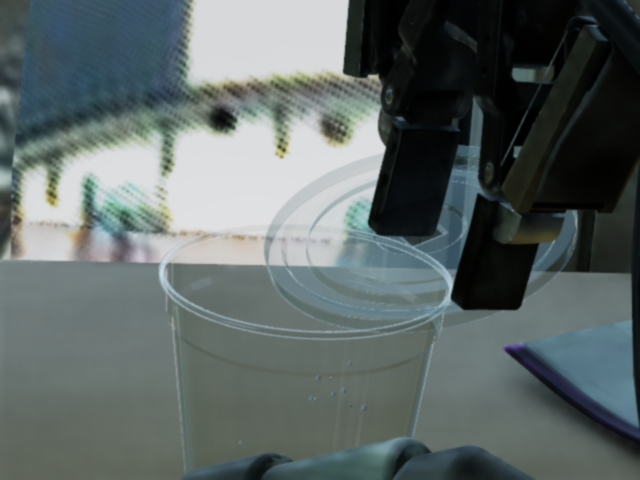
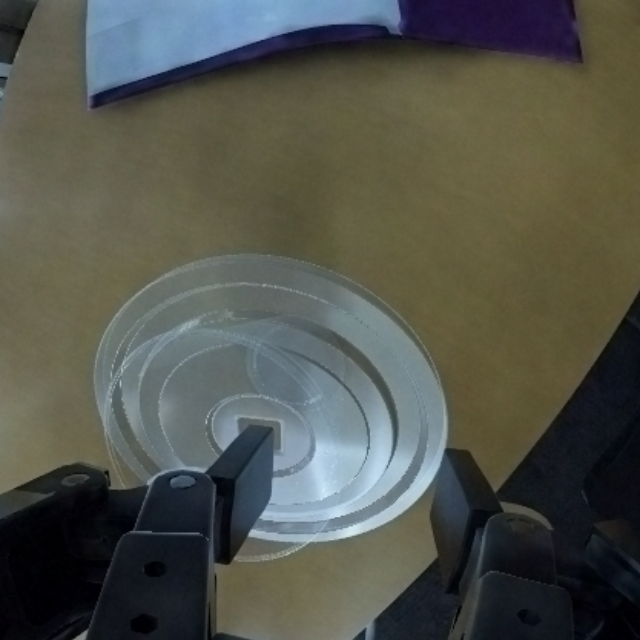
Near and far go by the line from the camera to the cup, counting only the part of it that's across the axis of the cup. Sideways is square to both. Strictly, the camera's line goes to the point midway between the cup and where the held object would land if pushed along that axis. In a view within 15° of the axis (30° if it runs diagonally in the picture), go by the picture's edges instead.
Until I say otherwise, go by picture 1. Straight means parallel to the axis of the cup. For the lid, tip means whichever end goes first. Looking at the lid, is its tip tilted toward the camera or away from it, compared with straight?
away
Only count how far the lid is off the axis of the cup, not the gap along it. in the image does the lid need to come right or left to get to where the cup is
left
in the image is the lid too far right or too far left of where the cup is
too far right
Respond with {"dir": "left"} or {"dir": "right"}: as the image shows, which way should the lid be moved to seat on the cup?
{"dir": "left"}
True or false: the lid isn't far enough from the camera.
True
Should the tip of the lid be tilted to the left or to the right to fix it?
The tip should be tilted to the left.
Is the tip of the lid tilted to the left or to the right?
The tip is tilted to the right.
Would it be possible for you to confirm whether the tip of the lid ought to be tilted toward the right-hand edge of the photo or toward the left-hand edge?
It ought to be tilted toward the left-hand edge.
